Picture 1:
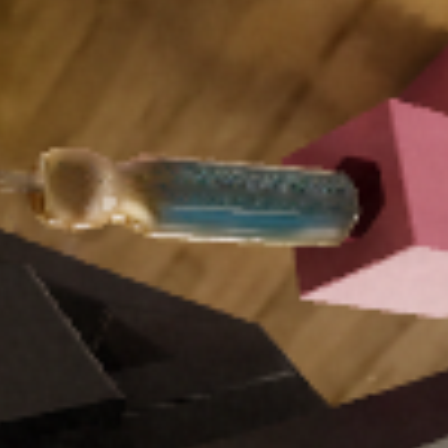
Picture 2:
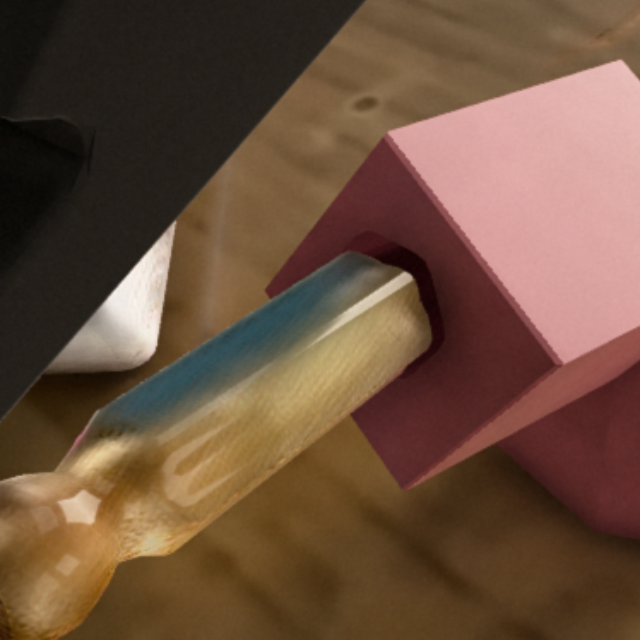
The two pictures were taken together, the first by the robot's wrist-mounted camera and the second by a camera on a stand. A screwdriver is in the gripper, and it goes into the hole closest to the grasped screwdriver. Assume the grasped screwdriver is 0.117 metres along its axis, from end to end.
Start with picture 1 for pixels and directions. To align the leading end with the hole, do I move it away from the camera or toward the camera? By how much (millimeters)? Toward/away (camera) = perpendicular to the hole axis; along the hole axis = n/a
0 mm

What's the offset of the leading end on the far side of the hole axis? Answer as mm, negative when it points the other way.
0

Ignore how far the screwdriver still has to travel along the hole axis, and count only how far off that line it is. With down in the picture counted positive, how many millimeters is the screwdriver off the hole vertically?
2 mm

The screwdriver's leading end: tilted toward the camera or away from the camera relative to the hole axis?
Toward

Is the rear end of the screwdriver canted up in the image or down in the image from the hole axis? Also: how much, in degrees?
Down, 7 deg

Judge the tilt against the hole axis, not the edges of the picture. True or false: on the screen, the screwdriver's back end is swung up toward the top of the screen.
False
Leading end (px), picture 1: (345, 208)
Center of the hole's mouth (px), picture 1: (351, 197)
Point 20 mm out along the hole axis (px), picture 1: (265, 178)
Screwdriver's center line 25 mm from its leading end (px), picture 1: (219, 200)
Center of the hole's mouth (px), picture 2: (383, 305)
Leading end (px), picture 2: (387, 303)
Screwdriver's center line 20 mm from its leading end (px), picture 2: (266, 388)
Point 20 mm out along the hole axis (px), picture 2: (238, 365)
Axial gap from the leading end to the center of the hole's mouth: 1 mm
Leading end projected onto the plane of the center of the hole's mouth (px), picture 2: (397, 298)
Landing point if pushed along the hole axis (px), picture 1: (351, 210)

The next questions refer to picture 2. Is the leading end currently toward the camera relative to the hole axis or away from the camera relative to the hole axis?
Toward

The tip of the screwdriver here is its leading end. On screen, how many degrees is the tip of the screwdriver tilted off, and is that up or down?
9°, up

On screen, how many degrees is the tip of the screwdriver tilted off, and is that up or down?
9°, up
